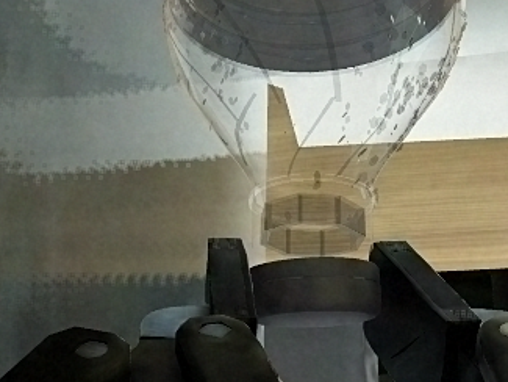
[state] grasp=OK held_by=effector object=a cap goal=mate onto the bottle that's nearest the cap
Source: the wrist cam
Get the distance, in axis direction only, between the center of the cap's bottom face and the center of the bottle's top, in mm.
6.1 mm
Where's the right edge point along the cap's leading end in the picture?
[378, 267]
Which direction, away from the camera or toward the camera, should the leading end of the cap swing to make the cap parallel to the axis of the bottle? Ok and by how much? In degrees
Away, 7 deg
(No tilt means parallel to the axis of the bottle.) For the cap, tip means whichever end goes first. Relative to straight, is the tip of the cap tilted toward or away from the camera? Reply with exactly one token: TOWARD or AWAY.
TOWARD
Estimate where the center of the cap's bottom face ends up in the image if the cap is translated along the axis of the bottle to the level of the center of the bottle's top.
[309, 241]
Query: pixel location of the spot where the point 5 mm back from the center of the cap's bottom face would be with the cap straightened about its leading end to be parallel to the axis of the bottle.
[310, 295]
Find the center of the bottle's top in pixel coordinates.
[311, 241]
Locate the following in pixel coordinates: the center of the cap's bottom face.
[309, 270]
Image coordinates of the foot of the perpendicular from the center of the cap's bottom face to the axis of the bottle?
[311, 270]
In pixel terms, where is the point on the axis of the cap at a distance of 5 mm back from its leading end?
[311, 296]
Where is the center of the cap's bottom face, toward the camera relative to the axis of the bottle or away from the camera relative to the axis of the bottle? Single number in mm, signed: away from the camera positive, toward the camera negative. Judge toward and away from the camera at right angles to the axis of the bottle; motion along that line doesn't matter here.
+0.4
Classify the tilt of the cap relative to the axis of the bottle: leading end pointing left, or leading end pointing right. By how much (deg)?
Left, 4 deg
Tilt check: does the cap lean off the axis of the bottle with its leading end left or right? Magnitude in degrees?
Left, 4 deg
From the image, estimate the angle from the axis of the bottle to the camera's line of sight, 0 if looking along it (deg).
69 deg
